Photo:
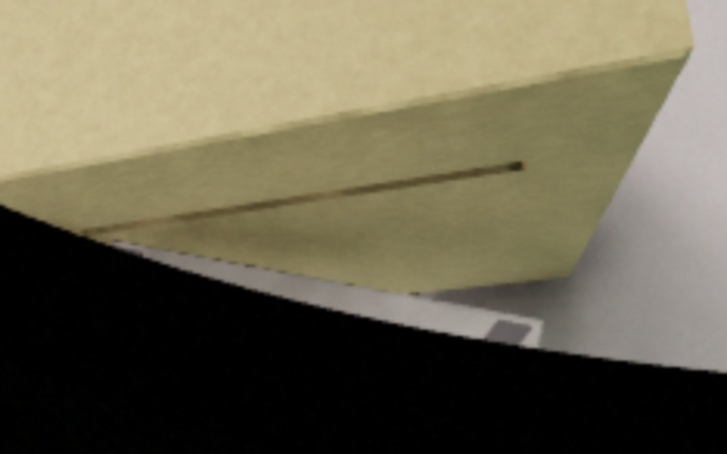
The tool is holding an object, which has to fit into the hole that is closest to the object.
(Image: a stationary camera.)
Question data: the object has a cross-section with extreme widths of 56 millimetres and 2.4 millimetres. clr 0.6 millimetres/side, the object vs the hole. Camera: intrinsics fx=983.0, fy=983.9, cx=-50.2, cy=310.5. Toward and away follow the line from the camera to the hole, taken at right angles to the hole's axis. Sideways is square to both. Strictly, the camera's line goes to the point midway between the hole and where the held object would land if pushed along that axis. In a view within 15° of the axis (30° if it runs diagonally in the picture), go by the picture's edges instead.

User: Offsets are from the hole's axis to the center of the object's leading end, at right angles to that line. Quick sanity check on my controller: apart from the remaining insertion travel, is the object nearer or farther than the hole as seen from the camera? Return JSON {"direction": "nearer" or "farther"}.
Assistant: {"direction": "farther"}
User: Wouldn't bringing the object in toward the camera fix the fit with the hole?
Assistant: Yes
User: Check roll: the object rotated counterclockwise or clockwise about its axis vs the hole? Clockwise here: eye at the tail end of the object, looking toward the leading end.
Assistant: clockwise
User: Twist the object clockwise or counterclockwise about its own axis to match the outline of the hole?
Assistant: counterclockwise
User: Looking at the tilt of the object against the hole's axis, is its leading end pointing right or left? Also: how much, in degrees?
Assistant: right, 18°
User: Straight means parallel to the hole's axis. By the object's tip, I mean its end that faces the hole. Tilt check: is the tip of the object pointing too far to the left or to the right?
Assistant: right
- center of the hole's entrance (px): [284, 202]
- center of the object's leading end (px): [309, 278]
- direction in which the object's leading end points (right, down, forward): [0.28, -0.95, 0.13]
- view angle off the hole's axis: 73°
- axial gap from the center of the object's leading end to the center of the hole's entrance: 9.8 mm
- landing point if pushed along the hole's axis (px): [302, 209]
